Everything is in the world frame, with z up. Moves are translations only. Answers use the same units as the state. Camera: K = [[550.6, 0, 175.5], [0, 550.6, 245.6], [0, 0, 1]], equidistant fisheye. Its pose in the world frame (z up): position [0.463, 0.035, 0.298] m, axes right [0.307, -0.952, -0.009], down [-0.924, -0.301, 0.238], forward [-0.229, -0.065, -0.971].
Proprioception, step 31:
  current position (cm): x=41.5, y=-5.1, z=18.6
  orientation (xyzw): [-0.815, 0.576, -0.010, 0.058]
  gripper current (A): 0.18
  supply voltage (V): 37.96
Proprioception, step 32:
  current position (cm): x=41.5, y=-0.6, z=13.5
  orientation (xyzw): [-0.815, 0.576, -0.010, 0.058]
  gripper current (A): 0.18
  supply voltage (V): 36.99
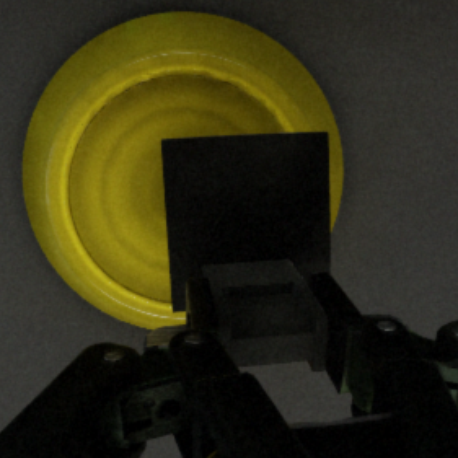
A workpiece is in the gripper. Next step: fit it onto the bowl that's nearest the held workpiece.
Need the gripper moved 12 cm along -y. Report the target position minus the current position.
x=0.0, y=-12.0, z=0.0

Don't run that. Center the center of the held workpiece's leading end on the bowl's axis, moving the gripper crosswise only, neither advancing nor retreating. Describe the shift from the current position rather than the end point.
x=-0.3, y=2.3, z=0.0
